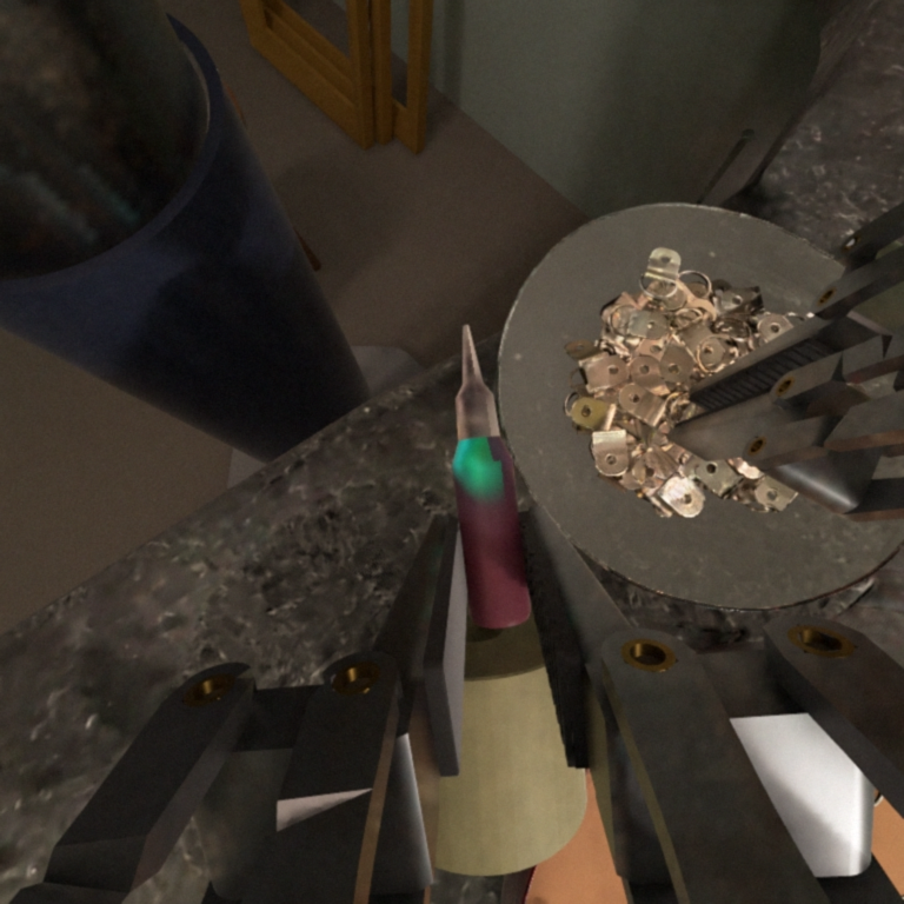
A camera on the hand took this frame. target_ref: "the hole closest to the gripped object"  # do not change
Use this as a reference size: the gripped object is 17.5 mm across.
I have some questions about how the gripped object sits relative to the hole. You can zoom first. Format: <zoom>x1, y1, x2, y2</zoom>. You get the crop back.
<zoom>300, 370, 810, 880</zoom>
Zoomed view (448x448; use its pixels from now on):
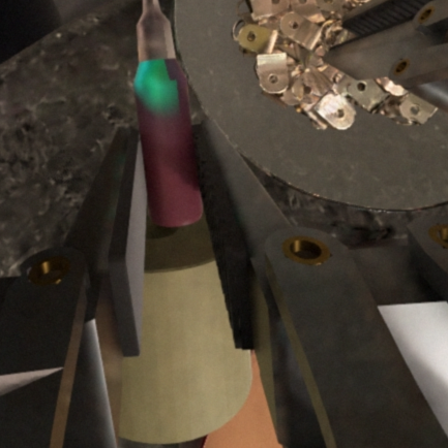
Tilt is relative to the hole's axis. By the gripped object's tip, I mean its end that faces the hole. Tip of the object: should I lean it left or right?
Left.
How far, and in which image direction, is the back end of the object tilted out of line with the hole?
3° to the left
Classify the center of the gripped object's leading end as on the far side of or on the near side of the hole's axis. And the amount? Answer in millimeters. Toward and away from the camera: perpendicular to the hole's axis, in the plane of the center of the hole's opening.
near side, 22.9 mm
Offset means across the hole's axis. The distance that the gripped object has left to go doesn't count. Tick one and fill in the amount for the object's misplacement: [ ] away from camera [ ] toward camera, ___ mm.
Toward camera, 22.9 mm
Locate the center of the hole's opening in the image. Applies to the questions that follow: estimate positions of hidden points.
(152, 228)
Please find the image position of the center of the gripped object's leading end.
(176, 217)
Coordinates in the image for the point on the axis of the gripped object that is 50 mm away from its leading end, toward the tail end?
(157, 63)
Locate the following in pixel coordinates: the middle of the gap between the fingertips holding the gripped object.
(169, 158)
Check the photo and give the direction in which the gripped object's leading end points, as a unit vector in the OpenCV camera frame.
[0.12, 0.99, -0.04]
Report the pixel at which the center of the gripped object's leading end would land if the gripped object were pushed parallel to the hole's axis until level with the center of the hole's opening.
(178, 254)
